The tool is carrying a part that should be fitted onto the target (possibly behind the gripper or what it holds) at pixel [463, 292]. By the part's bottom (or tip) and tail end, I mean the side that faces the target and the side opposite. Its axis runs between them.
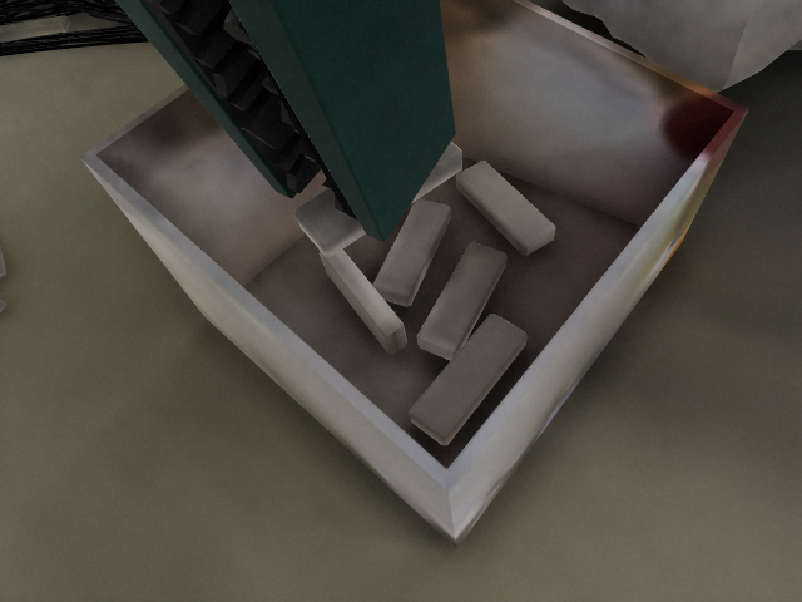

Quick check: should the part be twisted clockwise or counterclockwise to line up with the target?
counterclockwise
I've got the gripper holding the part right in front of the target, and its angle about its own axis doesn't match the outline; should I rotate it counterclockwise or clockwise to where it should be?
Rotate it 25° counterclockwise.
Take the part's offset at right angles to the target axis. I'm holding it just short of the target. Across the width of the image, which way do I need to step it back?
To the right.
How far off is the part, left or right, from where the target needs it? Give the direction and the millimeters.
15.1 mm left
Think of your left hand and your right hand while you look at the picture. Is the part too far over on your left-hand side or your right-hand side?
It's too far over on the left-hand side.
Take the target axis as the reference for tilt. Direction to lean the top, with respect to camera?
Away from the camera.
